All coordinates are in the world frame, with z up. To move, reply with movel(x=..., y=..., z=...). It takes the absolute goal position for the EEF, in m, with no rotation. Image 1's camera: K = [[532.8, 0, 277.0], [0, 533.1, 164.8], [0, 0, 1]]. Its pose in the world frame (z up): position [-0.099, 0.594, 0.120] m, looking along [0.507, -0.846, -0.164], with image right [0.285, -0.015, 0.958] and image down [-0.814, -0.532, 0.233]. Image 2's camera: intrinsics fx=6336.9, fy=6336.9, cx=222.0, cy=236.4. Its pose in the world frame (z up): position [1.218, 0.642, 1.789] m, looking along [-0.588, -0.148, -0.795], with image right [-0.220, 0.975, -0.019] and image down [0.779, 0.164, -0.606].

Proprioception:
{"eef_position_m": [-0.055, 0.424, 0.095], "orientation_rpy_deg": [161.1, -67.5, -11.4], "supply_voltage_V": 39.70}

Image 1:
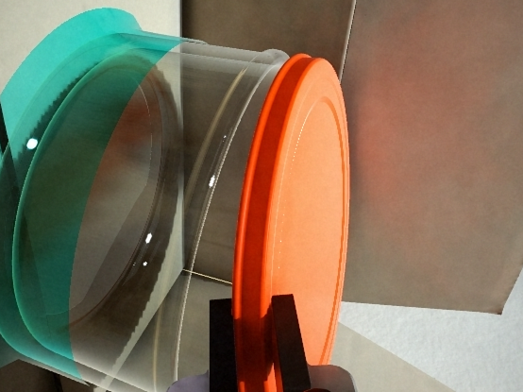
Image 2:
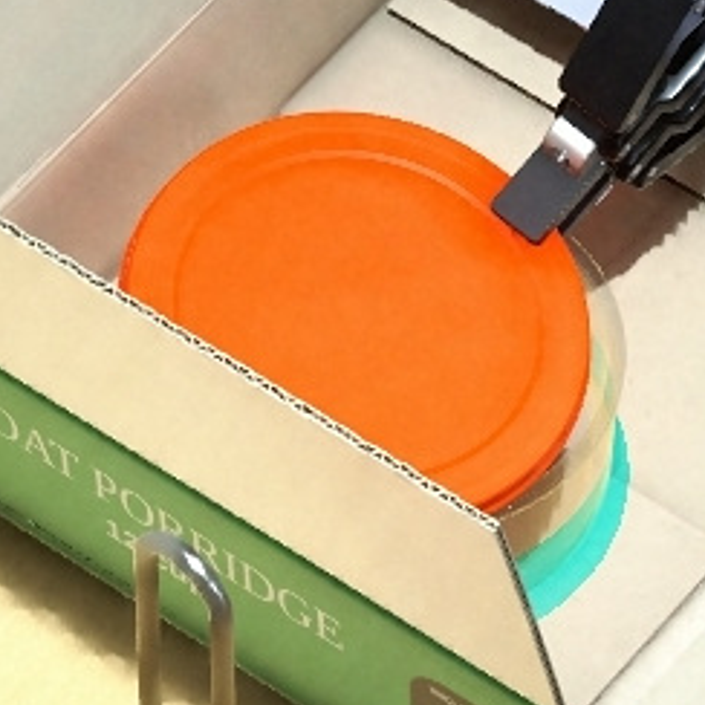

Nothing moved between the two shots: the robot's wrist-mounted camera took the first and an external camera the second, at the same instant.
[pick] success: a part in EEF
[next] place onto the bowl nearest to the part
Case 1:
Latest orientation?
[161.1, -67.5, -11.4]
